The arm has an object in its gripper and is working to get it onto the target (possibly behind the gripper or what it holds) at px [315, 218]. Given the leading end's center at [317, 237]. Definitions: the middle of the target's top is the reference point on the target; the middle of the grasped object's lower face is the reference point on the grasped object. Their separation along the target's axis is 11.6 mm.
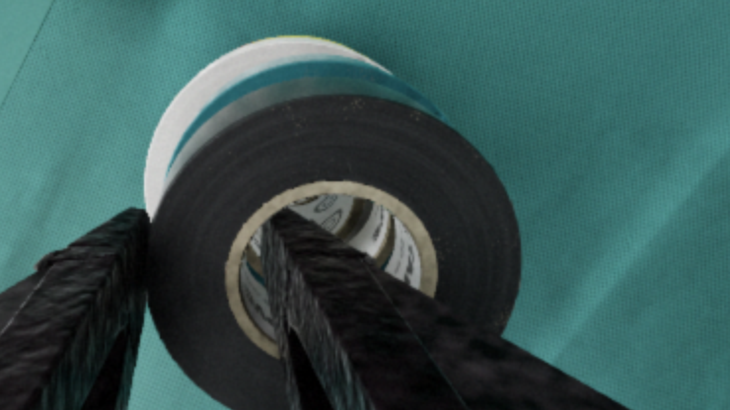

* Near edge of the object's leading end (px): [284, 80]
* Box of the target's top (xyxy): [162, 60, 479, 360]
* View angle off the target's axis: 19.2 degrees
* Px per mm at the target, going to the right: 4.5
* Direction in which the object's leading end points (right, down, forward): [0.05, -0.30, 0.95]
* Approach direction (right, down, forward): [0.10, -0.24, 0.96]
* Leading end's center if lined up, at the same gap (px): [319, 236]
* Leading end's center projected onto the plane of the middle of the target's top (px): [313, 219]
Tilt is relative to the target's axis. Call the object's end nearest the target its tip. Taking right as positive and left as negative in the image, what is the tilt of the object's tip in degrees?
-2.2°
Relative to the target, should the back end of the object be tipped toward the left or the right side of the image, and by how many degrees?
Toward the left side, 2.2 degrees
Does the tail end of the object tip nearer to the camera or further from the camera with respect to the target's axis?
Further
